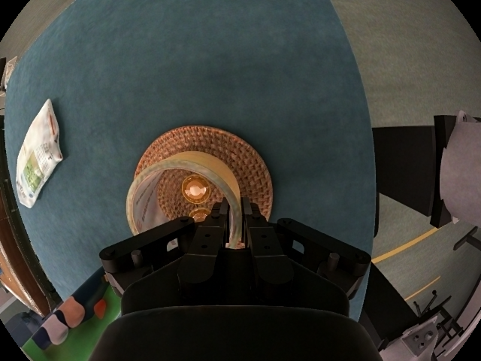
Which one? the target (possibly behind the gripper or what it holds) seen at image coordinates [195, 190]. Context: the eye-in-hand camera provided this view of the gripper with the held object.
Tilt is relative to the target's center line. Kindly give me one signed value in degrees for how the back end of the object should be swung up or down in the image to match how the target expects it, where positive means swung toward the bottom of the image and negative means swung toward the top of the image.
-3°
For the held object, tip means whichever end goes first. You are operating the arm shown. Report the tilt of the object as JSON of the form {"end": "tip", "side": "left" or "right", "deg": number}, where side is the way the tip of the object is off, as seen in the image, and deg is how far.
{"end": "tip", "side": "left", "deg": 4}
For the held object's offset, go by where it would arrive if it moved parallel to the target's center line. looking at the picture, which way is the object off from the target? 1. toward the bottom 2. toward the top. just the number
1
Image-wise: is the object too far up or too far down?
Too far down
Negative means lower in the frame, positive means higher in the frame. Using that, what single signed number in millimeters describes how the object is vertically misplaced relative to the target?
-5.7 mm
